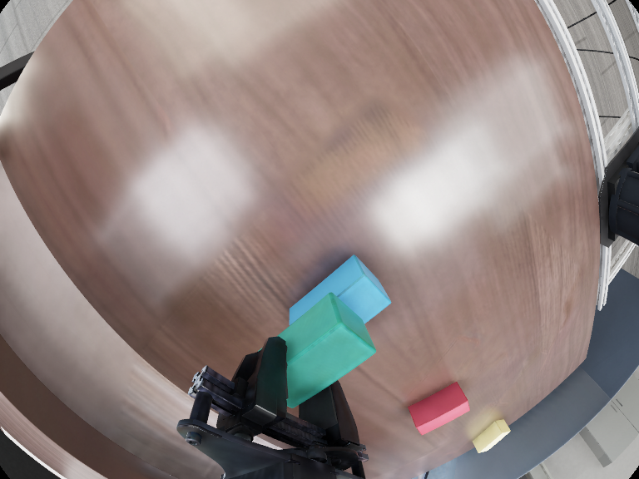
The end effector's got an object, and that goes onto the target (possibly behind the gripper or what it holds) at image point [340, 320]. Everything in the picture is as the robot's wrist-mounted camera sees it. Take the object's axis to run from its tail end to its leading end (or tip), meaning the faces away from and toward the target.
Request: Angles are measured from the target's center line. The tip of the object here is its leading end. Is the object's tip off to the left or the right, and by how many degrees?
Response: The left, 2°
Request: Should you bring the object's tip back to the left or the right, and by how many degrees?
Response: The right, 2°
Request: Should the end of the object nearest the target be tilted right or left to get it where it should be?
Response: right
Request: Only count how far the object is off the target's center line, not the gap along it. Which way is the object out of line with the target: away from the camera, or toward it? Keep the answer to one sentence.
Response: It is out of line away from the camera.
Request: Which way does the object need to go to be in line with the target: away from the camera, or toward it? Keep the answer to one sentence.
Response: It needs to go toward the camera.
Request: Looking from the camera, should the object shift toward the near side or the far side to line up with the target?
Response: Near side
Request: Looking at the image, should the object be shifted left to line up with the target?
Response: No
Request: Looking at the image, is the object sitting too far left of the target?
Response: Yes
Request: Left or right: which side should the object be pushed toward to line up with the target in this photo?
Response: right
